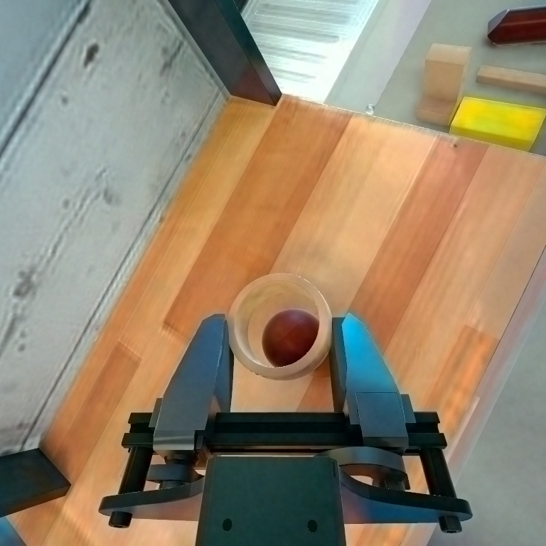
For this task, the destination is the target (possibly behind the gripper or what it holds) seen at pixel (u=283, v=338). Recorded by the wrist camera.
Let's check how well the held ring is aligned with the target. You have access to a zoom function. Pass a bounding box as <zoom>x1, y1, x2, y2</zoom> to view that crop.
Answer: <zoom>210, 240, 390, 420</zoom>
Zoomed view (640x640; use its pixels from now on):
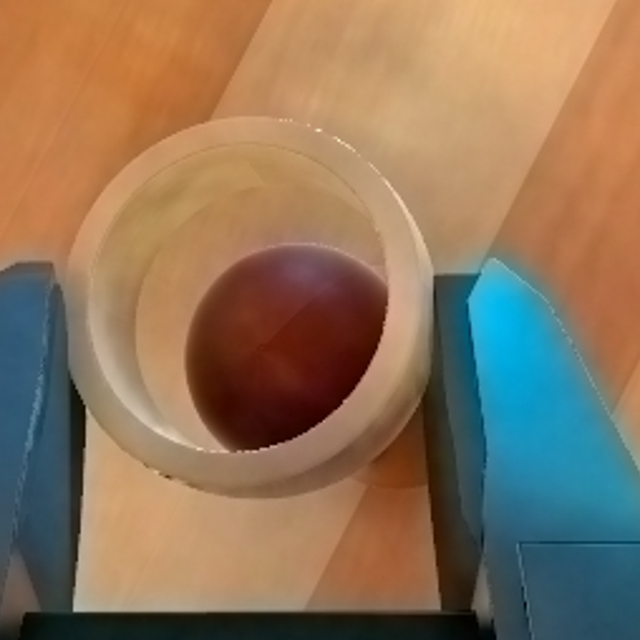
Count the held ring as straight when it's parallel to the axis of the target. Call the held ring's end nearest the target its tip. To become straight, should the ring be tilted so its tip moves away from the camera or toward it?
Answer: It should be tilted so its tip moves toward the camera.
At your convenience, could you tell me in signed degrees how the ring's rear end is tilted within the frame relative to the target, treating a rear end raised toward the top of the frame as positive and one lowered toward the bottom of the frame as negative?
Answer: +8°
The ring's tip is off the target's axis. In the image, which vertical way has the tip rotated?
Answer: Down
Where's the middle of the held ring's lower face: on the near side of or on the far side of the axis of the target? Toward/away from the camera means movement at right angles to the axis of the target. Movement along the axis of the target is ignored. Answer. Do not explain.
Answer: Near side
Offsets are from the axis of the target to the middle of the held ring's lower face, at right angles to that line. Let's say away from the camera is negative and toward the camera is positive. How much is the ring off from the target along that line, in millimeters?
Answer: +1.4 mm
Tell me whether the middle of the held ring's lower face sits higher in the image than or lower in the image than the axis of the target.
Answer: Higher
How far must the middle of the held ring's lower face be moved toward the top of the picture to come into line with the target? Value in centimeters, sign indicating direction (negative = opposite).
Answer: -0.38
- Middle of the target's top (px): (260,351)
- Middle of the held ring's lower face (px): (268,320)
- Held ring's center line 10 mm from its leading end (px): (246,302)
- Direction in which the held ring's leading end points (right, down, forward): [0.28, 0.35, 0.90]
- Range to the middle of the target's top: 15.3 cm
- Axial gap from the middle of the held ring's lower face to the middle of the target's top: 0.38 cm
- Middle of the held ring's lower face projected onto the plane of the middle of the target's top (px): (277,322)
